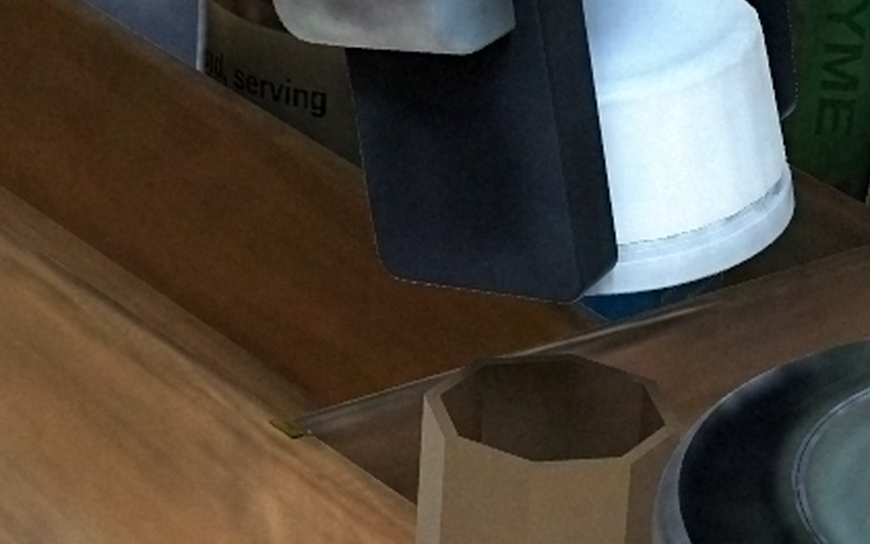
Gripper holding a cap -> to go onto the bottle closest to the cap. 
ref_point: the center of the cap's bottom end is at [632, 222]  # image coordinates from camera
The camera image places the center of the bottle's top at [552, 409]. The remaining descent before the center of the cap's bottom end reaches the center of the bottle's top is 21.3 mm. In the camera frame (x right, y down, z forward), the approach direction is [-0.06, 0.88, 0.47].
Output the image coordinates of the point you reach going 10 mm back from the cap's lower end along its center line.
[619, 123]
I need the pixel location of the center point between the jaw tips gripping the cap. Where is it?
[592, 200]
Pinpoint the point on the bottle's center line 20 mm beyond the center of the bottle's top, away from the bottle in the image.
[566, 218]
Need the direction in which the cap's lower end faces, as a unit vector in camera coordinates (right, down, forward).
[0.13, 0.87, 0.47]
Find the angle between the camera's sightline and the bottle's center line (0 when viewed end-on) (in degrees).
63
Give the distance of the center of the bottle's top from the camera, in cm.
40.2 cm
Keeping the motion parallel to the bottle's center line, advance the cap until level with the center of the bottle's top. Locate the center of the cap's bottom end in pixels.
[615, 428]
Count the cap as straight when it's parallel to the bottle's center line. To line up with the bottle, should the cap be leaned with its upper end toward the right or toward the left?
Its upper end should be leaned toward the right.
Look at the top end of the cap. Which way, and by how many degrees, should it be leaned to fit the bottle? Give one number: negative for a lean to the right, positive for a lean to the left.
-11°
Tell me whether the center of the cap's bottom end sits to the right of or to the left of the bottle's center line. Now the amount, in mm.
6.1 mm right
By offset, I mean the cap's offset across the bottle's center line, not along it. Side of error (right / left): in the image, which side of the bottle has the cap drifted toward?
Right
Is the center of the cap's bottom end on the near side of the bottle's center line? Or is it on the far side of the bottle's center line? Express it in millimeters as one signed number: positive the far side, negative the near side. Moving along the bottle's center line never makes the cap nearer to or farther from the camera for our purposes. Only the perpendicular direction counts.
-2.8
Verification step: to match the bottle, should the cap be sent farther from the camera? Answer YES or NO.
YES
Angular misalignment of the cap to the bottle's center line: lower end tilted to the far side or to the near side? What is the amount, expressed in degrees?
1° to the far side
